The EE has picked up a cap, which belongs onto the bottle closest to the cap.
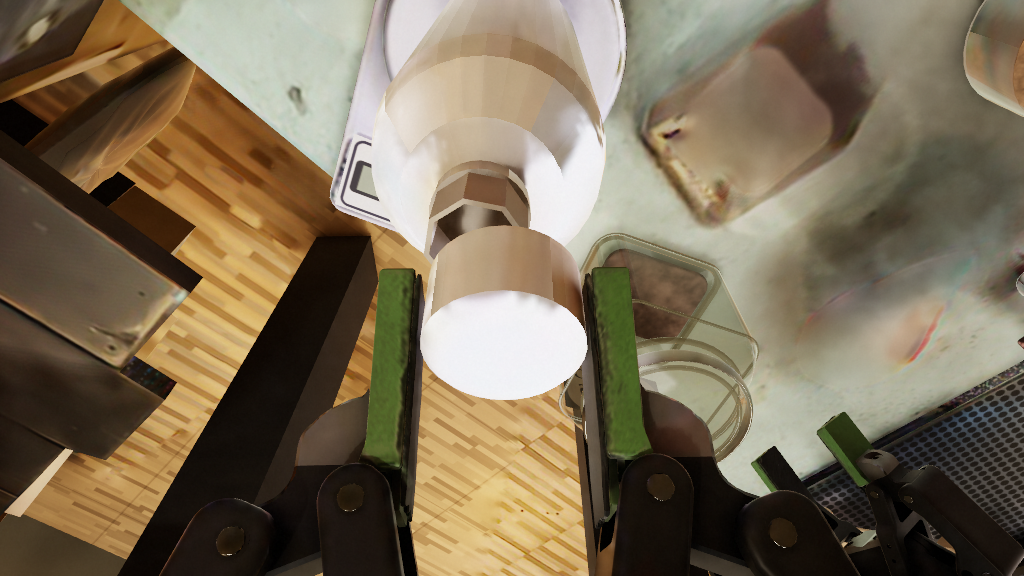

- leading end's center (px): [504, 283]
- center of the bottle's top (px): [475, 247]
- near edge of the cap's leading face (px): [512, 225]
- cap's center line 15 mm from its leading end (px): [504, 335]
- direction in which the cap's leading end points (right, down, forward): [0.00, -0.71, 0.71]
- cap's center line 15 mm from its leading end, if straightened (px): [502, 324]
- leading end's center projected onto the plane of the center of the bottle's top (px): [507, 228]
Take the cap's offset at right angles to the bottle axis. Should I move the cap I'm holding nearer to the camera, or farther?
I should move it farther.
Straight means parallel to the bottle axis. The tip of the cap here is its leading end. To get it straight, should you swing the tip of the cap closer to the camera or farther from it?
farther
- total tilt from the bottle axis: 12 degrees
